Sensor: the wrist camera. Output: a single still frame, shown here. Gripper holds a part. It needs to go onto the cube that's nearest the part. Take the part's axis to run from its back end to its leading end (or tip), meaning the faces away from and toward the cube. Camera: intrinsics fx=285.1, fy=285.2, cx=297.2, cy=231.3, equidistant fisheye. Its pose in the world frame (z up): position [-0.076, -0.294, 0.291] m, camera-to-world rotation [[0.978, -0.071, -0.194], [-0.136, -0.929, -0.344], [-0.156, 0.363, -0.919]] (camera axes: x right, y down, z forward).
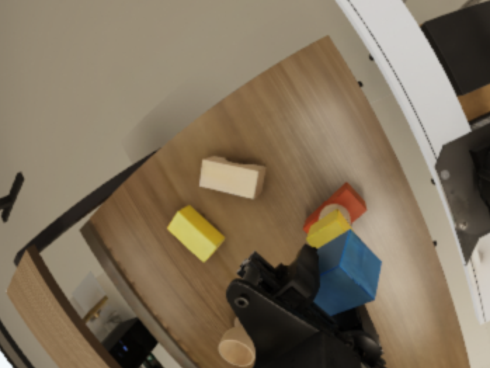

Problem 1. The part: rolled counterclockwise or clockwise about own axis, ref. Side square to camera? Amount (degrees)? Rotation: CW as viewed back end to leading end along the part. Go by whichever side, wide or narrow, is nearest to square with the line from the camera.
Clockwise, 32°
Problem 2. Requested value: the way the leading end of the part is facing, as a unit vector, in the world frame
[0.23, 0.27, -0.94]
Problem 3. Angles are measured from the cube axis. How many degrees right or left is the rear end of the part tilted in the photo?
10° left.
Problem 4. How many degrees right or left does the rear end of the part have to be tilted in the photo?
10° right.
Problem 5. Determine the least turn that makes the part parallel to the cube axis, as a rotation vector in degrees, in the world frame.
[-16, 13, 0]
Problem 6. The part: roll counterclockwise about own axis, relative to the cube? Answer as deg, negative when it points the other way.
5
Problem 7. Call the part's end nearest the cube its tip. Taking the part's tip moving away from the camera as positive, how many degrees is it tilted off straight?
-18°
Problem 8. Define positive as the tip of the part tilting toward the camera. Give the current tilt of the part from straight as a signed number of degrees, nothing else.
18
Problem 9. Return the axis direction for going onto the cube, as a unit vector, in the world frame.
[0.00, 0.00, -1.00]
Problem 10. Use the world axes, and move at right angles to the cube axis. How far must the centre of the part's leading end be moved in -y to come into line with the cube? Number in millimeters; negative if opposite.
2.4
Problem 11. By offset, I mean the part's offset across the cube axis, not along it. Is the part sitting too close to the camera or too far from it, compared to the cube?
Too close
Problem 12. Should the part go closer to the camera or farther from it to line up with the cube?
Farther
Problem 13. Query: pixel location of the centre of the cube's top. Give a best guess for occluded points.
[331, 243]
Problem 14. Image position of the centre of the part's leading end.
[330, 264]
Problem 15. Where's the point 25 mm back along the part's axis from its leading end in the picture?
[319, 294]
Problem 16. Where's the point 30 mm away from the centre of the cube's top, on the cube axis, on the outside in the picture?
[329, 261]
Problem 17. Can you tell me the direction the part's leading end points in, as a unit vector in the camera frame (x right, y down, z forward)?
[0.33, -0.60, 0.73]
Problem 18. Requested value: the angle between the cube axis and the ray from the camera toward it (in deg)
24°
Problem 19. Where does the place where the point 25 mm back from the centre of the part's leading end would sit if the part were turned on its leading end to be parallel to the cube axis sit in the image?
[328, 285]
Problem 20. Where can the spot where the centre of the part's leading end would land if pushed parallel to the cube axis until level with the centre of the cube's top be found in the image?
[333, 241]
